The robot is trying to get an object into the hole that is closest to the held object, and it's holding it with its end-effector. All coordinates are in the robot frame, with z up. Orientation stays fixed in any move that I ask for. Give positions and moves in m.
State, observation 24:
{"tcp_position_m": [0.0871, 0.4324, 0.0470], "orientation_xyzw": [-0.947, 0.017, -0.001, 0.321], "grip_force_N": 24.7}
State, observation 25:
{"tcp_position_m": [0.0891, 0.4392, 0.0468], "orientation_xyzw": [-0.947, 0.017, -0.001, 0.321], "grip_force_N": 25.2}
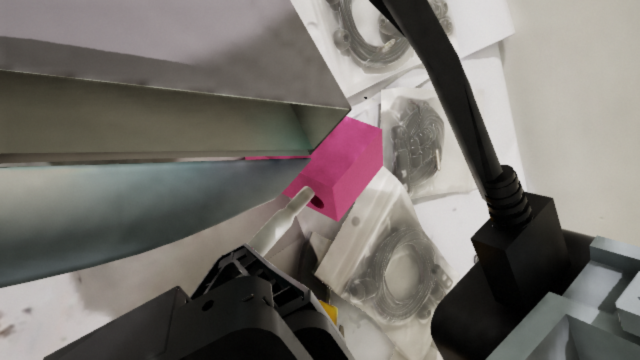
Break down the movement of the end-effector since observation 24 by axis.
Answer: [0.0020, 0.0068, -0.0002]
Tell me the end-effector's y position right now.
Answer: 0.4392
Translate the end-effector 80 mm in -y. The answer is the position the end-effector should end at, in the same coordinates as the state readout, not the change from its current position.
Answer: [0.0891, 0.3592, 0.0468]
